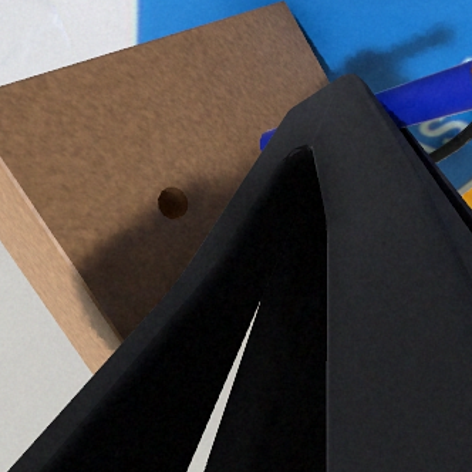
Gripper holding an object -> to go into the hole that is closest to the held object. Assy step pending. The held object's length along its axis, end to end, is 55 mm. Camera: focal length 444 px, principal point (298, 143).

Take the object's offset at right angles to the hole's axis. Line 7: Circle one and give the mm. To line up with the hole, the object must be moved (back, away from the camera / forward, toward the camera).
Forward, toward the camera, 3.1 mm

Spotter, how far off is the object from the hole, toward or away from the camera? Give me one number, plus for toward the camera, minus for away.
-3.1 mm

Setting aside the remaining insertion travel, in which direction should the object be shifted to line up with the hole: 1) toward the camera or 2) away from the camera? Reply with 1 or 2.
1

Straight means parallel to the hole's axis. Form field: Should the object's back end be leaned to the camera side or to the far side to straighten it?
The back end should be leaned 6° to the far side.

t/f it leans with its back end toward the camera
true

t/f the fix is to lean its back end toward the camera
false

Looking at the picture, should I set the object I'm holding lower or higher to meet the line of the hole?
lower

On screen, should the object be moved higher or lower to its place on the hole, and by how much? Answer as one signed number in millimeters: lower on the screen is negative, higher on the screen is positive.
-2.7 mm

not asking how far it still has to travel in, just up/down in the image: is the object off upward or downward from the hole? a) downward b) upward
b

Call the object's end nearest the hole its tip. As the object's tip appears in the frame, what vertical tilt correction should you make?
Tip tilted down
